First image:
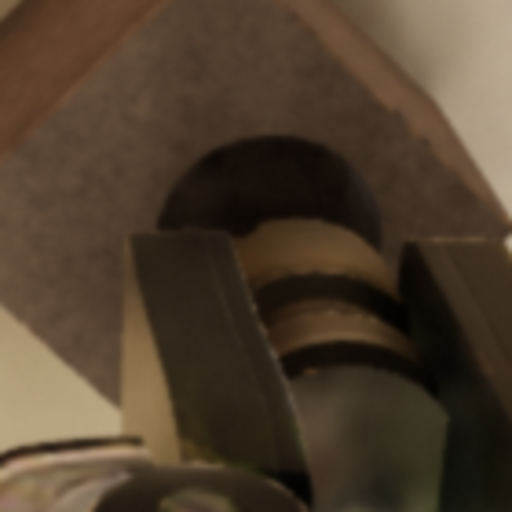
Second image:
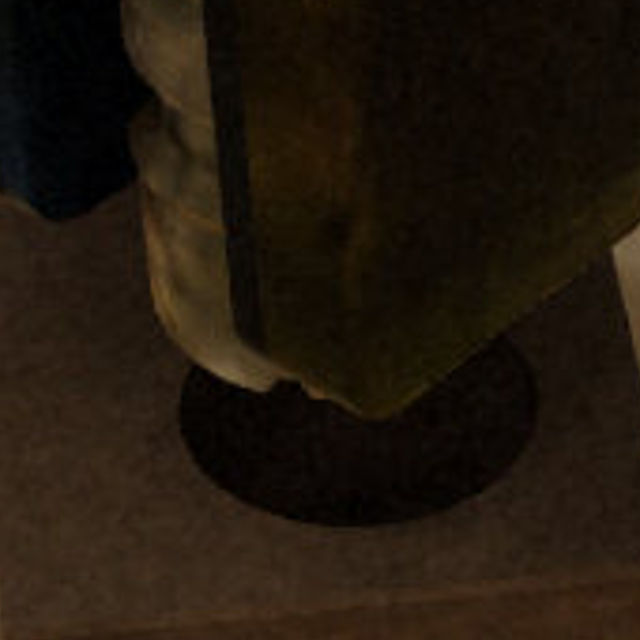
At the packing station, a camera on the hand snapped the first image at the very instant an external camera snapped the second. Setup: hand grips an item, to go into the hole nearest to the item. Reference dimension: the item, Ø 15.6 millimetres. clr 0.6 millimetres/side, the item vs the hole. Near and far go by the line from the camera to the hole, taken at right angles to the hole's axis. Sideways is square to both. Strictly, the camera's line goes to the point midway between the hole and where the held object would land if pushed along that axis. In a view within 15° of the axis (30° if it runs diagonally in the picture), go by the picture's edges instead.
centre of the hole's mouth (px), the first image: x=268, y=242
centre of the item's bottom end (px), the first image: x=288, y=310
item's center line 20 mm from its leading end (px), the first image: x=336, y=450
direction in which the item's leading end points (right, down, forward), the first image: [-0.03, -0.32, 0.95]
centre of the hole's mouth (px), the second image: x=358, y=404
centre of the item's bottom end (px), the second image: x=327, y=299
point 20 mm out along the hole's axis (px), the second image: x=336, y=40
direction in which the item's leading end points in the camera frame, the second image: [0.03, 0.61, 0.80]
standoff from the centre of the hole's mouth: 7.6 mm
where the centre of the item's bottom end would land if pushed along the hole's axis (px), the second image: x=336, y=430
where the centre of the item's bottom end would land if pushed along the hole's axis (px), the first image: x=271, y=268

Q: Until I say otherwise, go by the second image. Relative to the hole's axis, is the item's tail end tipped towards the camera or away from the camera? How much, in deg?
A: towards, 1.1°

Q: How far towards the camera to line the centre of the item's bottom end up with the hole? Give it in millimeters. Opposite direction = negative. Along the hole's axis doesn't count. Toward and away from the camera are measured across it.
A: -1.7

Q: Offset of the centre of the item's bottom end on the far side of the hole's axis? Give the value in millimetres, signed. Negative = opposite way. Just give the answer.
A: -1.7
